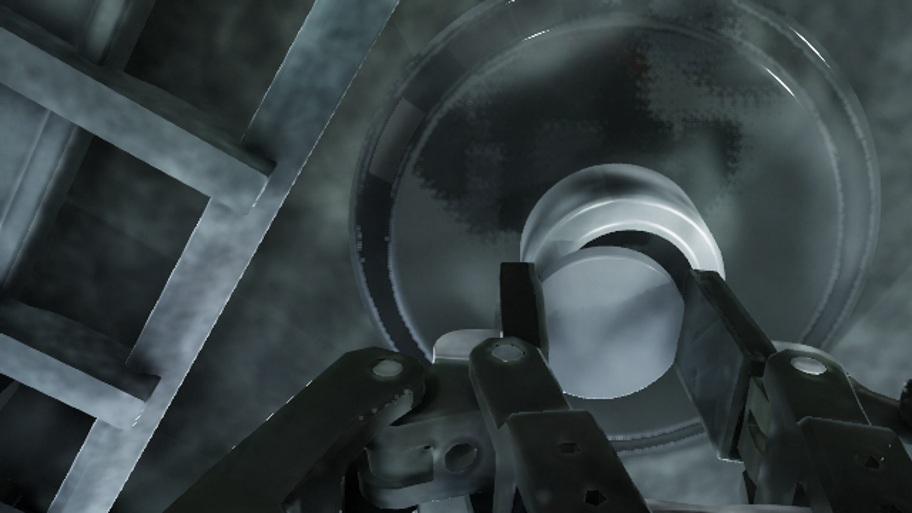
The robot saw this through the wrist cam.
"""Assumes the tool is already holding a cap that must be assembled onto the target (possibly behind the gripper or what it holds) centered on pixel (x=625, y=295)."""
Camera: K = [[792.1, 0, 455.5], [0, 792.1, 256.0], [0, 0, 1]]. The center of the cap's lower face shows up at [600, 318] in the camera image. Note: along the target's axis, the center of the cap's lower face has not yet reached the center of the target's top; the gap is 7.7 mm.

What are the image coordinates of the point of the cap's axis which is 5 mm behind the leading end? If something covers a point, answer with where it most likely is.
[603, 329]

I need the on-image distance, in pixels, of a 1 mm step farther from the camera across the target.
4.0

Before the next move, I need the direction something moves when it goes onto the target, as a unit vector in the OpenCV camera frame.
[0.06, -0.38, 0.92]

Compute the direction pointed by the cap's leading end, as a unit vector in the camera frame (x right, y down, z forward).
[0.02, -0.42, 0.91]

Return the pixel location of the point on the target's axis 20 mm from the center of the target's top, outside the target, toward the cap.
[638, 337]

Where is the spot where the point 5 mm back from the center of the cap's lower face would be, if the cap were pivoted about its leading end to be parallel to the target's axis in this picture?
[602, 328]

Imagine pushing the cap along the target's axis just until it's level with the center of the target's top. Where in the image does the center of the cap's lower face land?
[596, 302]

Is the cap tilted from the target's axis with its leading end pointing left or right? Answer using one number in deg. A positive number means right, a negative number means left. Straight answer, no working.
-2

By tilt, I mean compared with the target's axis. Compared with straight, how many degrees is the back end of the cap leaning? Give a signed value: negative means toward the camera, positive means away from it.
+3°

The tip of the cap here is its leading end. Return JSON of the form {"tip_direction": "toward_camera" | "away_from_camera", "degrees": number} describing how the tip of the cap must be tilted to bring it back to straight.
{"tip_direction": "away_from_camera", "degrees": 3}

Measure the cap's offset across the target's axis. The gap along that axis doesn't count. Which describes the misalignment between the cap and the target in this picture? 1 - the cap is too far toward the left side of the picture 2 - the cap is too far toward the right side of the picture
1

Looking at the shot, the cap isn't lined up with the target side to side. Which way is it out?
Left
